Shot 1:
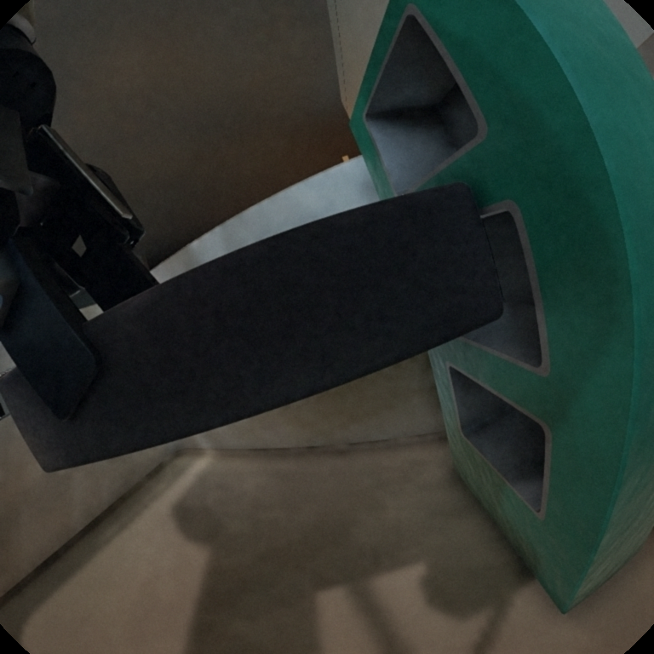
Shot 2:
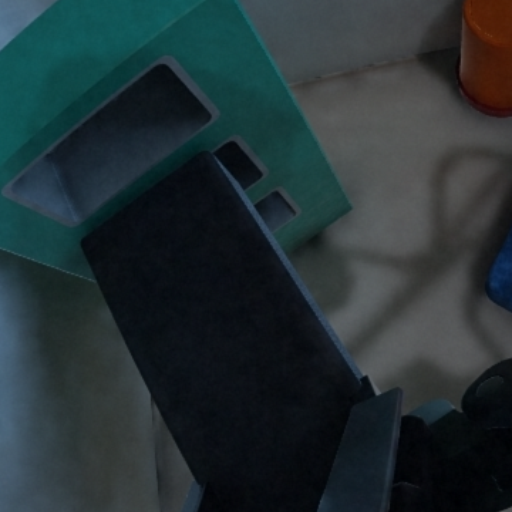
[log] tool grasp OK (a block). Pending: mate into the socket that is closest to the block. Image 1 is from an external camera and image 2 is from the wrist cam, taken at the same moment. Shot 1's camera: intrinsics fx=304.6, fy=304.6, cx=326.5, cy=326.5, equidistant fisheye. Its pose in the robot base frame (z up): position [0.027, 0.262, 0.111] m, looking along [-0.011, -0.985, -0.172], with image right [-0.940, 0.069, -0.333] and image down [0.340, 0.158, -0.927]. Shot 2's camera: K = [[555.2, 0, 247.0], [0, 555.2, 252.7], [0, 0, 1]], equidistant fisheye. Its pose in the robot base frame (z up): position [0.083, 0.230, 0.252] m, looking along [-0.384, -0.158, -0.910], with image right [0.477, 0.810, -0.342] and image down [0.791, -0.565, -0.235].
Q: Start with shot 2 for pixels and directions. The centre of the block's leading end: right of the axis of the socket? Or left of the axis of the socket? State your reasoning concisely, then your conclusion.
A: Leading end at (158, 207), socket at (187, 203)
Gap along the axis ≈ 0.6 mm
Pushed straight in, it lands at (158, 206)
Its miss has a component of 26.5 px left
Scale that way ≈ 3.08 px/mm
Offset = 26.5 / 3.08 = 8.6 mm
=> left
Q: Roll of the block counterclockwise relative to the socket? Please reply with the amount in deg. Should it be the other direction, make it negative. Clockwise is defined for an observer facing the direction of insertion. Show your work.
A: Across its leading end, its midline runs from (100, 250) to (221, 163)
Matched to the socket, that would run from (101, 251) to (220, 162)
So it's rolled about 2° clockwise
=> -2
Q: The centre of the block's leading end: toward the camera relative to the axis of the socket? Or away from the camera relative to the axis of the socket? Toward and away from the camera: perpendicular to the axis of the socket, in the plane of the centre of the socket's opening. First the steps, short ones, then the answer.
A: Shot 2: leading end at (158, 207), socket at (187, 203)
Shot 1: leading end at (441, 252), socket at (465, 286)
Let g be the gap along the axis, d the offset away from shot 2's camera, and s the offset to the right in shot 2
s ≈ -8.6 mm
In shot 2 it looks -3.4 mm out along the axis: 0.87 g + 0.5 d + 0.01 s = -3.4
In shot 1 it looks -10.7 mm across the axis (down is positive): 0.9 d + 0.44 s = -10.7
Solving: g = 0.6 mm, d = -7.7 mm
=> toward
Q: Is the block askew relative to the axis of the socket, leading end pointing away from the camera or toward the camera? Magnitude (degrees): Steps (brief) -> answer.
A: If it were straight, the block would be seen about 59° from end-on
It's seen about 59° from end-on
Its rear end leans 59 - 59 = 0°
=> 0°
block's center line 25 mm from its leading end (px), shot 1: (354, 282)
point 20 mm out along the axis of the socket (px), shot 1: (393, 312)
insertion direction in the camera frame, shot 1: [0.94, -0.34, 0.01]
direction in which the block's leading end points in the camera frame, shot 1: [0.94, -0.35, 0.02]
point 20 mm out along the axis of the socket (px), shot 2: (214, 251)
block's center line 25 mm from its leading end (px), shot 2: (193, 270)
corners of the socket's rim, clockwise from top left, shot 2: (102, 235), (232, 138), (264, 175), (150, 258)
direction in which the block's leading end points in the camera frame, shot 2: [-0.49, -0.79, 0.38]
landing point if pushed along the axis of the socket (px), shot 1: (443, 251)
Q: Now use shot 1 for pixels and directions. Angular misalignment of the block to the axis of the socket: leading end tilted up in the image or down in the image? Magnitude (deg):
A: 1° up
